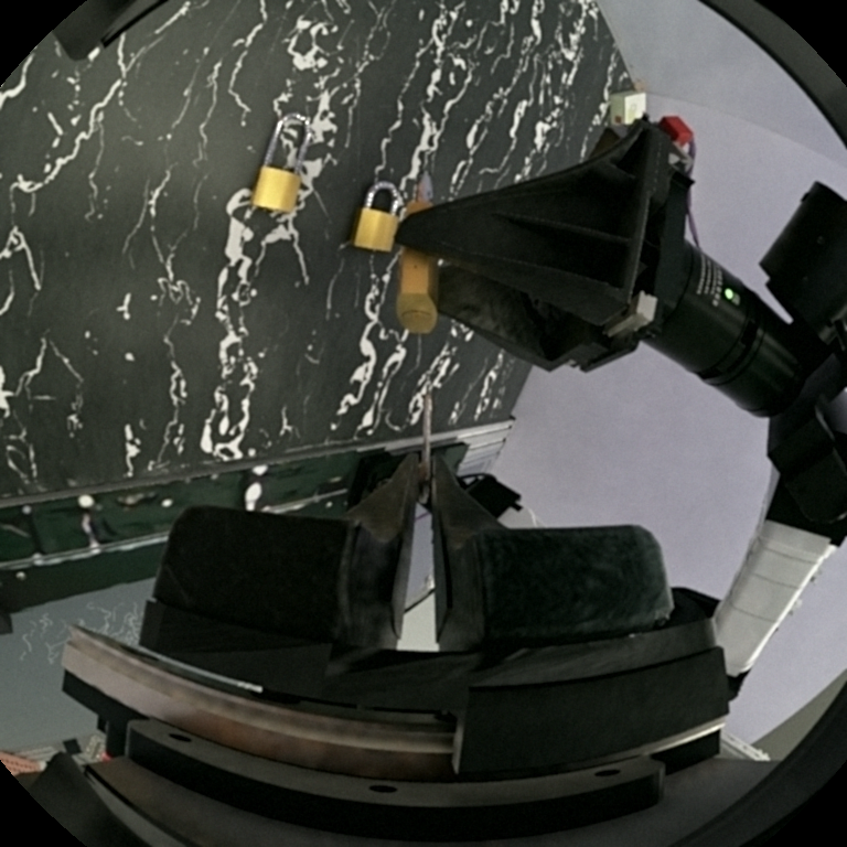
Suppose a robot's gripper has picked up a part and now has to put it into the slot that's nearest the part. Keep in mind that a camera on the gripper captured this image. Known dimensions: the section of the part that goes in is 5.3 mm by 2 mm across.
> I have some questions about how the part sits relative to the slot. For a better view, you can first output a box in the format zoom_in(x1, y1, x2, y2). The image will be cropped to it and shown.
zoom_in(330, 260, 580, 510)
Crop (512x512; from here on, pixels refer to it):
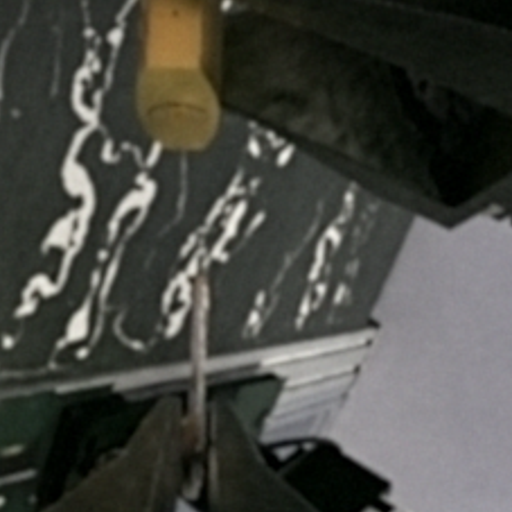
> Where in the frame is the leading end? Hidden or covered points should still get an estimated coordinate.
[201, 276]
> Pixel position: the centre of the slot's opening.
[178, 115]
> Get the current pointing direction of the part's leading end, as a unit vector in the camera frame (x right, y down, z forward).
[0.04, -1.00, -0.08]
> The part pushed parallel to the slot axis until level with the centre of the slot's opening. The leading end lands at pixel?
[209, 113]
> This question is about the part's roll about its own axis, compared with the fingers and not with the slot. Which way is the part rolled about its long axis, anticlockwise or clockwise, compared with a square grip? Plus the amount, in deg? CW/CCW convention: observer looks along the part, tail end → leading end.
Hard to tell from this view: somewhere between 0° and 37° anticlockwise. A closer look or another angle would help.
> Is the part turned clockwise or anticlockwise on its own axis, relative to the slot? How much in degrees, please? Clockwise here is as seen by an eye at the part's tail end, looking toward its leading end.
Hard to tell from this view: probably between 23° clockwise and 14° anticlockwise. A closer look or another angle would help.
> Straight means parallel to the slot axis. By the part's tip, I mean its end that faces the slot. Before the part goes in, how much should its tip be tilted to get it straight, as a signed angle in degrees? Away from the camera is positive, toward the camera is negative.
+7°
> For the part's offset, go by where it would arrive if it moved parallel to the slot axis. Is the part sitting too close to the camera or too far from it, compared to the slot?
Too close
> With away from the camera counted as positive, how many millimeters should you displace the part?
2.2 mm
